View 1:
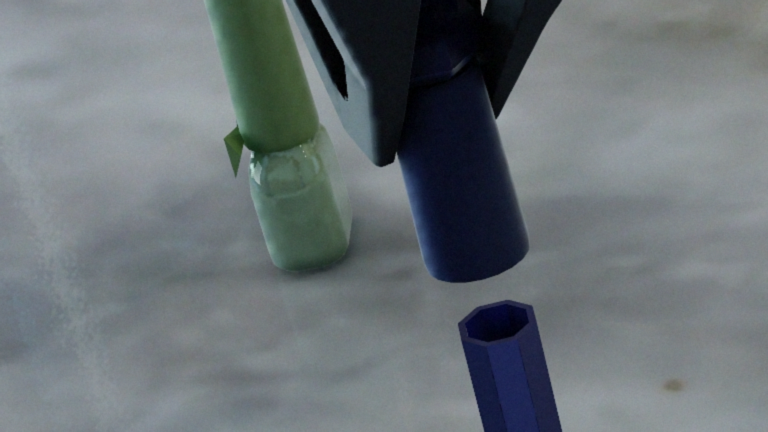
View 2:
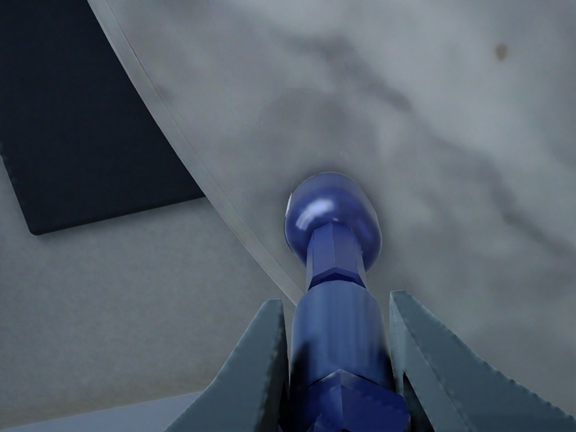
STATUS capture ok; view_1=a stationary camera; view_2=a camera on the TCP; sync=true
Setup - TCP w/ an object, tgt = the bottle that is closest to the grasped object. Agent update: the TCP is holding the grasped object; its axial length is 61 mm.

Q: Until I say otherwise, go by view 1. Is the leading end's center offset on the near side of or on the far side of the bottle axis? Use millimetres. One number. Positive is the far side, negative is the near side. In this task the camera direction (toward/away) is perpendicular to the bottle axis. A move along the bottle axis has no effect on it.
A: 0
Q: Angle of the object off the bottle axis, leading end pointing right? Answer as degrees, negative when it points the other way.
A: 0.3
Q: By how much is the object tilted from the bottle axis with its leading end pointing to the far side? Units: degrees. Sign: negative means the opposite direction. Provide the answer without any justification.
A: -2.8
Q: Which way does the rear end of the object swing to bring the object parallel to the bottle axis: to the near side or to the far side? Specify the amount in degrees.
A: 2.8° to the near side
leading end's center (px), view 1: (477, 254)
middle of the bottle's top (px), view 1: (496, 322)
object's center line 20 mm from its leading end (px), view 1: (453, 163)
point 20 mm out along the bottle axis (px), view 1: (474, 235)
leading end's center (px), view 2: (337, 322)
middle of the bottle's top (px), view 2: (337, 296)
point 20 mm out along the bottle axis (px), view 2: (338, 333)
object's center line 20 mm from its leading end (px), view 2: (340, 363)
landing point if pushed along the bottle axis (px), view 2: (336, 294)
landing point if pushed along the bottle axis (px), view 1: (495, 321)
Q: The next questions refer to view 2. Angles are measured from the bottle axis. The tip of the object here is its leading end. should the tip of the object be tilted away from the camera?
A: no
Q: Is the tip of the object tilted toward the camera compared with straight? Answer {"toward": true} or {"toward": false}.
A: {"toward": false}
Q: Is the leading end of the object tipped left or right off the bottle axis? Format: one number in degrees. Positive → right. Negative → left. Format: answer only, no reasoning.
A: -0.6
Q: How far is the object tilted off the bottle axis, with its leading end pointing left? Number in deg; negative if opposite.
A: 0.6
